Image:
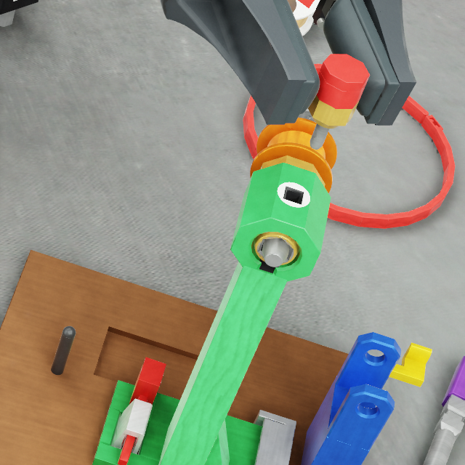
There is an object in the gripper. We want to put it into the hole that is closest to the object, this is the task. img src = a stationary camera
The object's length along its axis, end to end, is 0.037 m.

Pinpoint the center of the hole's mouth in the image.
(293, 194)

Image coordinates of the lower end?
(314, 146)

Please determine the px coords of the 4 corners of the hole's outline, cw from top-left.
(286, 186), (303, 191), (300, 203), (284, 197)

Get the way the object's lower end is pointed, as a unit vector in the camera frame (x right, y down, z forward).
[-0.27, 0.71, 0.65]

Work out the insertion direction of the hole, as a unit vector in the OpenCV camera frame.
[-0.28, 0.66, 0.70]

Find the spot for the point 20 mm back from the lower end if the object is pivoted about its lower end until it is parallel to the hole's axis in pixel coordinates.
(332, 107)

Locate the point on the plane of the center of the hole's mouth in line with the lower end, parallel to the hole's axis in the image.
(293, 193)

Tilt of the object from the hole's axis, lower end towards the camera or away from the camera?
Towards

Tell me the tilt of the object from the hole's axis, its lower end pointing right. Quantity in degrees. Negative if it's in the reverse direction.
2

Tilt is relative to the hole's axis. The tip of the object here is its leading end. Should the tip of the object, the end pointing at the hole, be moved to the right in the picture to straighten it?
No
